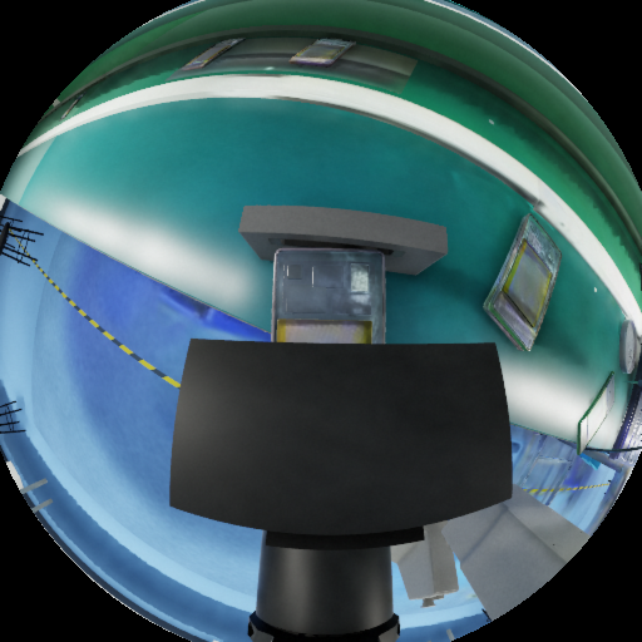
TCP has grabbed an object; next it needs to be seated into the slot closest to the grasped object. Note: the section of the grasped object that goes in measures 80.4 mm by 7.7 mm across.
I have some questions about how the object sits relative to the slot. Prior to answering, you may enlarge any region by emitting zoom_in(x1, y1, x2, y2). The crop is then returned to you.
zoom_in(220, 170, 470, 420)
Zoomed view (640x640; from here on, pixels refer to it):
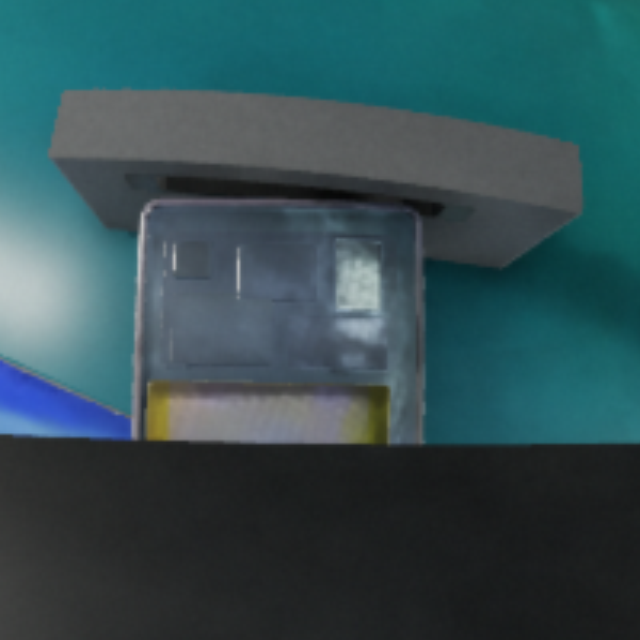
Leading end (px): [282, 201]
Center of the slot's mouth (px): [300, 194]
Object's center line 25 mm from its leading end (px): [280, 286]
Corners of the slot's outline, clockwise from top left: [153, 176], [447, 204], [436, 217], [160, 190]
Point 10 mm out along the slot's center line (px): [297, 226]
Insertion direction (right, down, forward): [0.10, -0.99, 0.06]
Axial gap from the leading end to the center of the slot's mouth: 3 mm
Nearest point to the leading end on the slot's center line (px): [299, 203]
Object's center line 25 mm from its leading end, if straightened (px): [274, 285]
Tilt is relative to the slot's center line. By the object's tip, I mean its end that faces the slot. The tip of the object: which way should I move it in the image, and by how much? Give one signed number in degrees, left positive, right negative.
-4°
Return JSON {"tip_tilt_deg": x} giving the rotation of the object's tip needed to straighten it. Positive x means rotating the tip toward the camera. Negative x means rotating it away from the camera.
{"tip_tilt_deg": -2}
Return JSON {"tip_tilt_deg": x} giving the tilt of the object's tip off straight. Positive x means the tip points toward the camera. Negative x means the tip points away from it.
{"tip_tilt_deg": 2}
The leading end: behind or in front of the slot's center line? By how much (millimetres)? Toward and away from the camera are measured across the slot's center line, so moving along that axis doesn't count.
Hard to tell from this view: somewhere between 7 mm in front and 4 mm behind. A closer look or another angle would help.
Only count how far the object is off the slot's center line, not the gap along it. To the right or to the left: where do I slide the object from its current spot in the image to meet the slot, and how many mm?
To the right, 5 mm
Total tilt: 5°
